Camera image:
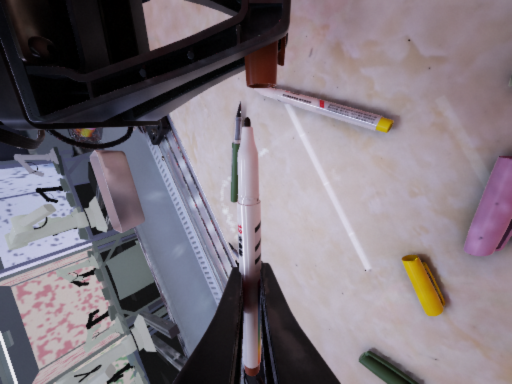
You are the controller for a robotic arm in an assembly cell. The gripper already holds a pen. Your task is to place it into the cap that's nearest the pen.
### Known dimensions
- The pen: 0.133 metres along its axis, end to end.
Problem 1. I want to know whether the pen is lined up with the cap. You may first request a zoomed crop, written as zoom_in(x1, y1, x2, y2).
zoom_in(150, 50, 300, 200)
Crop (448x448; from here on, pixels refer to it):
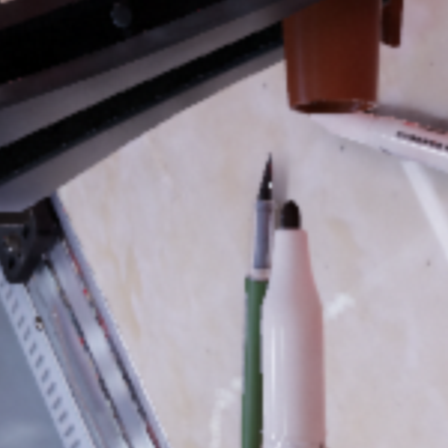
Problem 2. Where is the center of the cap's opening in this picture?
(332, 107)
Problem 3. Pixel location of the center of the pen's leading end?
(290, 200)
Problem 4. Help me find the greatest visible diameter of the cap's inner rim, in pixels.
78 px
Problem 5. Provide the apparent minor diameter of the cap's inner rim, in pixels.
13 px
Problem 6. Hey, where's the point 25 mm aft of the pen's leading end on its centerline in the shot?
(294, 397)
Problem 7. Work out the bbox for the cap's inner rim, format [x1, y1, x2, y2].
[294, 100, 372, 113]
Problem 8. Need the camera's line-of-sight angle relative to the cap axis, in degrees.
82 deg
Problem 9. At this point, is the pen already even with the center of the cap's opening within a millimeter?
no
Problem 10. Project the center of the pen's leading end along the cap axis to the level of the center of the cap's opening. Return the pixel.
(287, 106)
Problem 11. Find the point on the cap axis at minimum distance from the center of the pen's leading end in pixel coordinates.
(334, 199)
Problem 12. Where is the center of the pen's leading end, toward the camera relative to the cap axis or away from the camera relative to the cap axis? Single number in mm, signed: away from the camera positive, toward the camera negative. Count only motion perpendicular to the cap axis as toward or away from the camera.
-1.8
